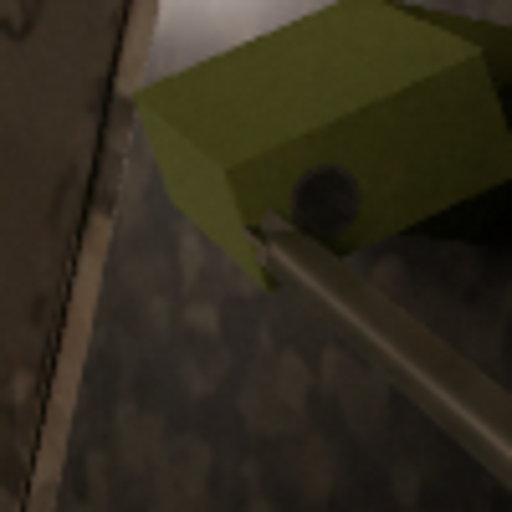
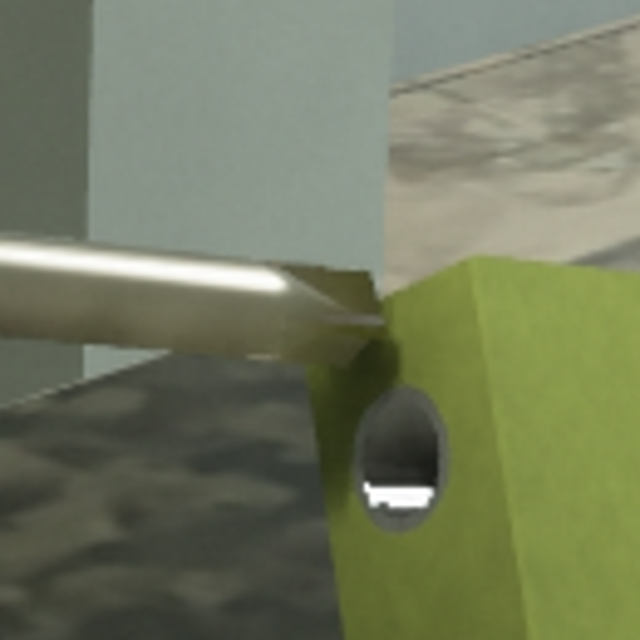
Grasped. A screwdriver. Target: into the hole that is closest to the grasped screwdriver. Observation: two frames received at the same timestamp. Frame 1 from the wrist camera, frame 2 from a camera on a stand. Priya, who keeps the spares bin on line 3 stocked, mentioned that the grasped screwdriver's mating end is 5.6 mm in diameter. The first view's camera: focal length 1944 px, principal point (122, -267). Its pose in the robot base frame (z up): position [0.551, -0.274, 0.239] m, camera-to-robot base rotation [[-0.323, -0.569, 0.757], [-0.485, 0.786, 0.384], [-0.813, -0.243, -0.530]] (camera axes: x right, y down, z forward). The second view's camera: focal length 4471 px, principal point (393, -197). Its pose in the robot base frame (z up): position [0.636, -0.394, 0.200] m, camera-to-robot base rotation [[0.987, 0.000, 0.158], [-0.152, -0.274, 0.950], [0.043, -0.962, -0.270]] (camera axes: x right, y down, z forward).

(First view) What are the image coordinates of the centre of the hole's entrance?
(326, 200)
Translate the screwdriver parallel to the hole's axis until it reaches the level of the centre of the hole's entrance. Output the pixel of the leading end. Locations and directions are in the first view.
(259, 229)
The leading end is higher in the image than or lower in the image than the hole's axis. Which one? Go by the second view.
Higher
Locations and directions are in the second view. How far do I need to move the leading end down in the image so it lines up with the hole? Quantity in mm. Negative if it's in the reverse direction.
7.8
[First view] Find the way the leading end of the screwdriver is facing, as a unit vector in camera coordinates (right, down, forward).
[-0.26, -0.03, 0.96]
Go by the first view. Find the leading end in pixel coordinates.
(261, 231)
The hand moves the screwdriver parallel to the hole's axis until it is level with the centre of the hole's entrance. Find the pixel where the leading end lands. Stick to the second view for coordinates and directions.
(383, 320)
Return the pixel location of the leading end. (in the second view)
(372, 319)
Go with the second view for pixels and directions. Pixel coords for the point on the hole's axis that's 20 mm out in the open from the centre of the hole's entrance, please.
(126, 439)
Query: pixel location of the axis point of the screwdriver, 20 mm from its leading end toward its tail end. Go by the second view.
(102, 293)
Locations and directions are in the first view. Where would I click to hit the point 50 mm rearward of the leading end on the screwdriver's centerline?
(458, 396)
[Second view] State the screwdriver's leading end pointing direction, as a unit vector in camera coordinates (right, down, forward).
[0.74, 0.15, 0.66]
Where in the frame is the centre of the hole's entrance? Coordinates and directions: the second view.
(400, 459)
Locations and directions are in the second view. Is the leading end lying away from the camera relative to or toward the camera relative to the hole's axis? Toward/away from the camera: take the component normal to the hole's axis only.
Away
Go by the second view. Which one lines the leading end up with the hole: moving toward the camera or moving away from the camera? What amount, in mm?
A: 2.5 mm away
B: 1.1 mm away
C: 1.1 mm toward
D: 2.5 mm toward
D
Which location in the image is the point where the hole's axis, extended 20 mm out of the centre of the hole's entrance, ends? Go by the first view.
(397, 255)
